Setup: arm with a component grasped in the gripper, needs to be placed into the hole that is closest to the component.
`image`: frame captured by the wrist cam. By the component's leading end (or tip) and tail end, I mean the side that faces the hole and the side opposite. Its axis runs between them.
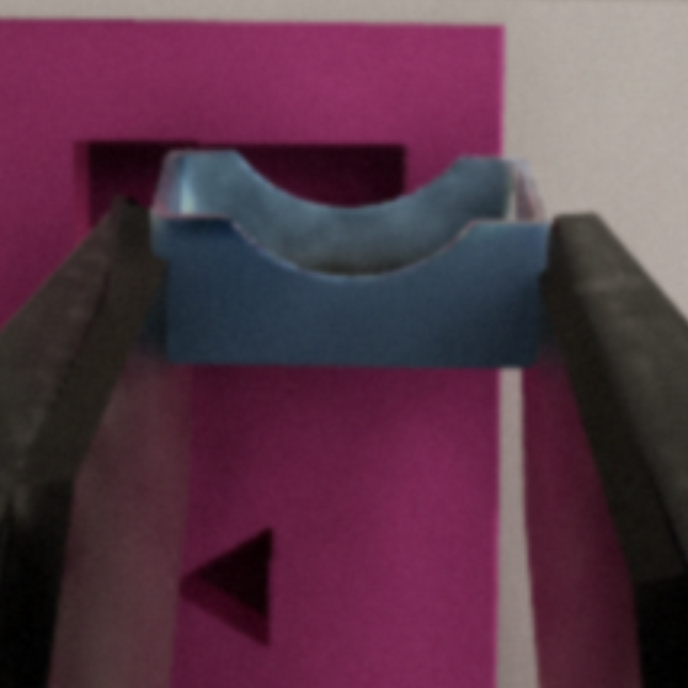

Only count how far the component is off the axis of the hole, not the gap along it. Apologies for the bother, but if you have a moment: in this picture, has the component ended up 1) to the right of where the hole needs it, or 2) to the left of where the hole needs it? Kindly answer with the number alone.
1
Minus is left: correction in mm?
-7.7 mm
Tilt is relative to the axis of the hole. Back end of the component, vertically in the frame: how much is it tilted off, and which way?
13.8°, down
